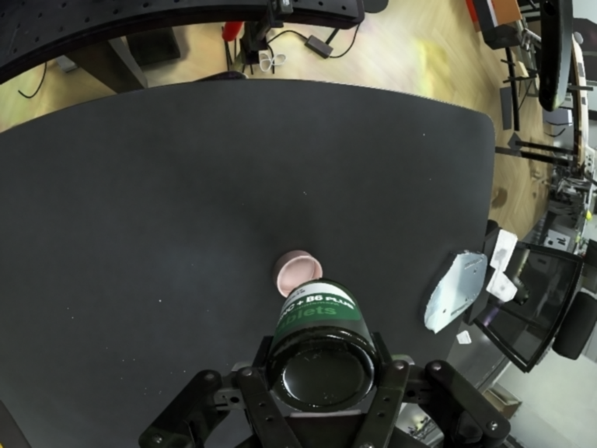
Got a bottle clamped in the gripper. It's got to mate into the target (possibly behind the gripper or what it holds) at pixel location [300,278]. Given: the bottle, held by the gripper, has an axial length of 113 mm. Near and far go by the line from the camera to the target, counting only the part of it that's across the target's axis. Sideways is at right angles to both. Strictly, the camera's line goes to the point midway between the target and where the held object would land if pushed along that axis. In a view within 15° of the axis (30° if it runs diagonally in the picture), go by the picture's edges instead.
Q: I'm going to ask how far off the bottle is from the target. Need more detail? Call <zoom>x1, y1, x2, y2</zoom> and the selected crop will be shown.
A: <zoom>290, 200, 510, 420</zoom>
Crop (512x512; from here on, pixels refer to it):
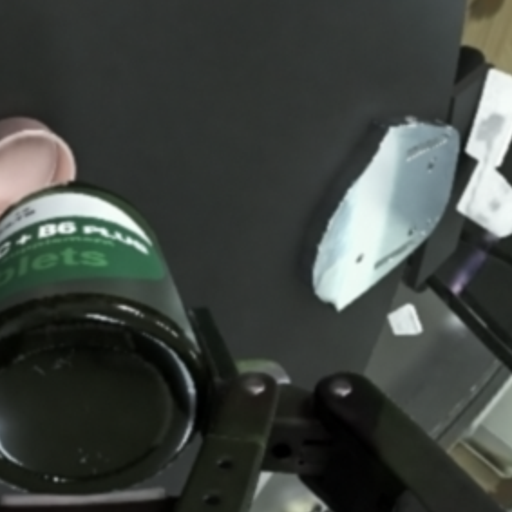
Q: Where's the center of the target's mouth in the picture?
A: (24, 183)
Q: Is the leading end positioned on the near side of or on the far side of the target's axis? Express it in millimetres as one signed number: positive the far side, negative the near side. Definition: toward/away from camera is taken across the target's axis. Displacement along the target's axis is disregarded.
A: -0.4
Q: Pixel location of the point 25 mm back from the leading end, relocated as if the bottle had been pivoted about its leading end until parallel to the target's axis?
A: (100, 270)
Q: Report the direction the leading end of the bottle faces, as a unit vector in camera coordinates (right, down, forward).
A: [0.06, -0.10, 0.99]
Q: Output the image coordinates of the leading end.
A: (69, 236)
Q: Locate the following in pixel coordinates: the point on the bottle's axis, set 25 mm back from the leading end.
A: (70, 262)
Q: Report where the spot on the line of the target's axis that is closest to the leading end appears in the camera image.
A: (70, 236)
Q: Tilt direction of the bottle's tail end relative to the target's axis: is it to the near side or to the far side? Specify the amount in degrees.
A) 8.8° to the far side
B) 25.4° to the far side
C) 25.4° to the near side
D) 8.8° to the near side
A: C
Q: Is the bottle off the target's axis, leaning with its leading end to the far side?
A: Yes
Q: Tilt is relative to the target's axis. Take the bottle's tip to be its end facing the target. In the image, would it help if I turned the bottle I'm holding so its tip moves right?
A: No
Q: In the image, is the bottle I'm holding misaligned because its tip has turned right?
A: Yes
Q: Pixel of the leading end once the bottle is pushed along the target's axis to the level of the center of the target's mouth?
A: (23, 183)
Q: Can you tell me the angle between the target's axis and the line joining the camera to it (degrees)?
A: 37.1
